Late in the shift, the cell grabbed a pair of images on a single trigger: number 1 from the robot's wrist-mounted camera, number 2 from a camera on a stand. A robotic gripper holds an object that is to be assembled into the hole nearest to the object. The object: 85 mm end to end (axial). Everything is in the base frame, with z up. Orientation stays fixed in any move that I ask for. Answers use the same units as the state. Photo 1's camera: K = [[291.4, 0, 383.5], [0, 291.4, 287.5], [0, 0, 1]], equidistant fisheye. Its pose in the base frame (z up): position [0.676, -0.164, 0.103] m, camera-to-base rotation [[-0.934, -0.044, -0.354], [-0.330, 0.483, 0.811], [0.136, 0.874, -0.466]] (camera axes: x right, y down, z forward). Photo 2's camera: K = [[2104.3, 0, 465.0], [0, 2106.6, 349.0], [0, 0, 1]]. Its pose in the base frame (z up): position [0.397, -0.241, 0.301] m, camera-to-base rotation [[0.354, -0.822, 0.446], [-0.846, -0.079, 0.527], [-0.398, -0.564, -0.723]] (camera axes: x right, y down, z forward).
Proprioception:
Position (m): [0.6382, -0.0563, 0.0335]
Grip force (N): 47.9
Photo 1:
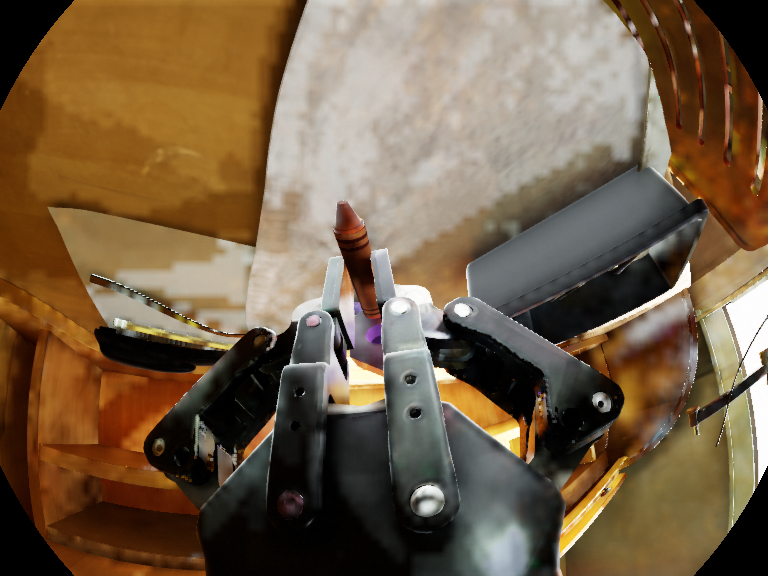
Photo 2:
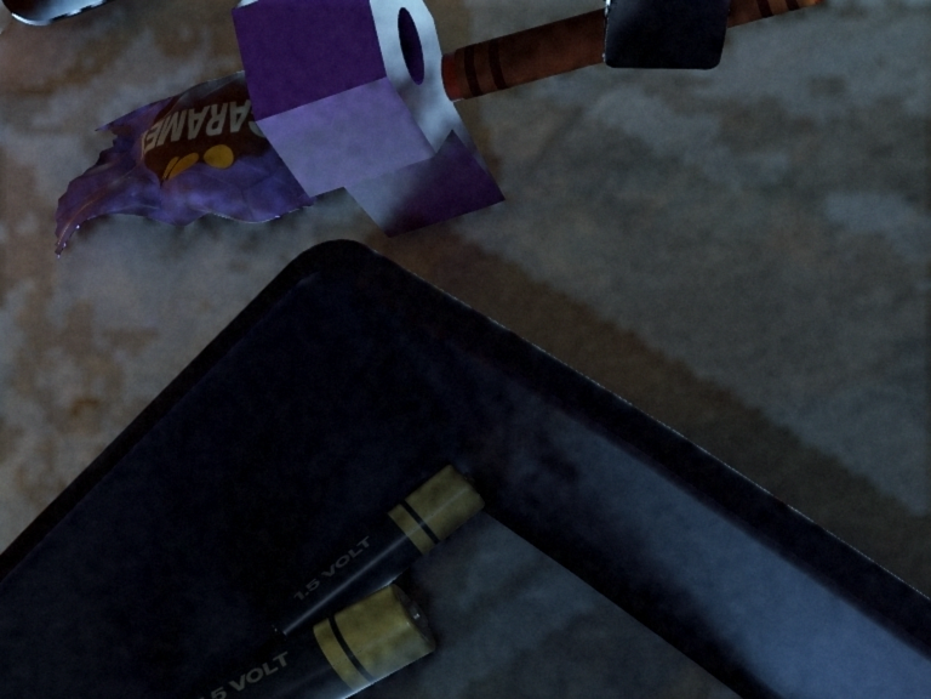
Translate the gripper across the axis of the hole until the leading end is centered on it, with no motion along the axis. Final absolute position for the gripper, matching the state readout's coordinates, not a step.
[0.6365, -0.0571, 0.0457]
